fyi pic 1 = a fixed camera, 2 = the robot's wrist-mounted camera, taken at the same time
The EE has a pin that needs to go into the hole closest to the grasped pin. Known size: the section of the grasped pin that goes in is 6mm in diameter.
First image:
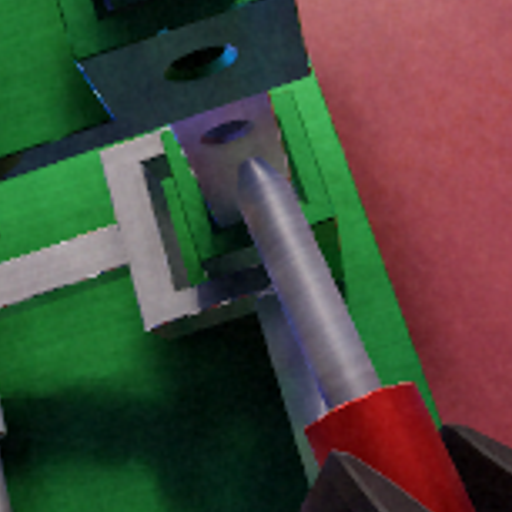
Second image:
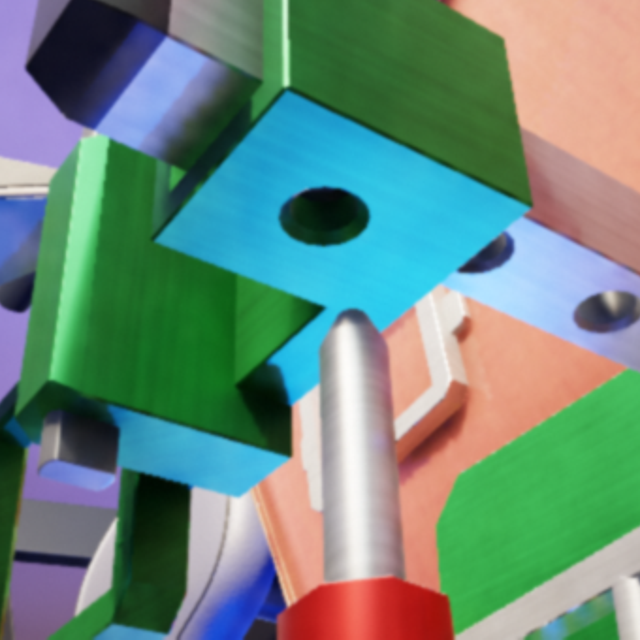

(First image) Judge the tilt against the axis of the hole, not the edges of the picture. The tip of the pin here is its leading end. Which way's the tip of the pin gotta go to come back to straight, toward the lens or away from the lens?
Toward
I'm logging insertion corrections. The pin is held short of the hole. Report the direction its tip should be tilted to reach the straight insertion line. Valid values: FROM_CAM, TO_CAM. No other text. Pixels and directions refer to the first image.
TO_CAM
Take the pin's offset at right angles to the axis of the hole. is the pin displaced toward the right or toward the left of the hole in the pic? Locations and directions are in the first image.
toward the right
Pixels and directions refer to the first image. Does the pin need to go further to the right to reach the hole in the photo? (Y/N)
N
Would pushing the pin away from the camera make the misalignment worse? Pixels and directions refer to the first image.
Yes
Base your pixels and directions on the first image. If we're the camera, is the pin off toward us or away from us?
away from us
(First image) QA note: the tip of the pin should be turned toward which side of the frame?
Right
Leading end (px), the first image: (249, 161)
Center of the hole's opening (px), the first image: (199, 62)
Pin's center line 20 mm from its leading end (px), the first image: (323, 327)
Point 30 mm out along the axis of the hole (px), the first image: (284, 318)
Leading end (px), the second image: (352, 317)
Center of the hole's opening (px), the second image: (324, 215)
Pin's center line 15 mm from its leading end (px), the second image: (359, 457)
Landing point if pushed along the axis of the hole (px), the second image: (346, 210)
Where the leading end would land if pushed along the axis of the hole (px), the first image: (215, 61)
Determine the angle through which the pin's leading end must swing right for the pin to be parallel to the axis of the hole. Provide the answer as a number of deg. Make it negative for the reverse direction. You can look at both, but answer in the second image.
0
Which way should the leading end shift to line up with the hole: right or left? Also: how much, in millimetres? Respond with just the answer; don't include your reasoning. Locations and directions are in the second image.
Left, 2.1 mm
